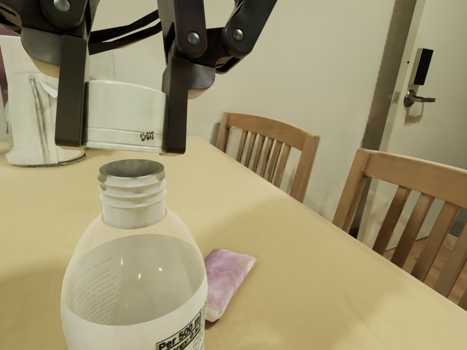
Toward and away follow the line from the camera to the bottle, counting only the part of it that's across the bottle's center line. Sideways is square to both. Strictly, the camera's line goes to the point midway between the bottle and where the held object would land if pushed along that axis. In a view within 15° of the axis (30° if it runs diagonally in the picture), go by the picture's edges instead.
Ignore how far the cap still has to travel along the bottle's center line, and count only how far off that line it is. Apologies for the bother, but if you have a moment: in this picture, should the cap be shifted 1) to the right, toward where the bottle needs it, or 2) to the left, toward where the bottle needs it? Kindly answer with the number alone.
1
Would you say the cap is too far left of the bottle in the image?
Yes
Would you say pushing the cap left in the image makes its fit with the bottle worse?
Yes
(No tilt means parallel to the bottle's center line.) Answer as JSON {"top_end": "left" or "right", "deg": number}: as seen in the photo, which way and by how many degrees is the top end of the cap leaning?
{"top_end": "right", "deg": 6.7}
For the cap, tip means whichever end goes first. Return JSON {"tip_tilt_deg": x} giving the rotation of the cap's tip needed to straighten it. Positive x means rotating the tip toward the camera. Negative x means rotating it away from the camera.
{"tip_tilt_deg": -13.8}
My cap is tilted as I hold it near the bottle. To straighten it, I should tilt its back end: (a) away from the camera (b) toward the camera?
b
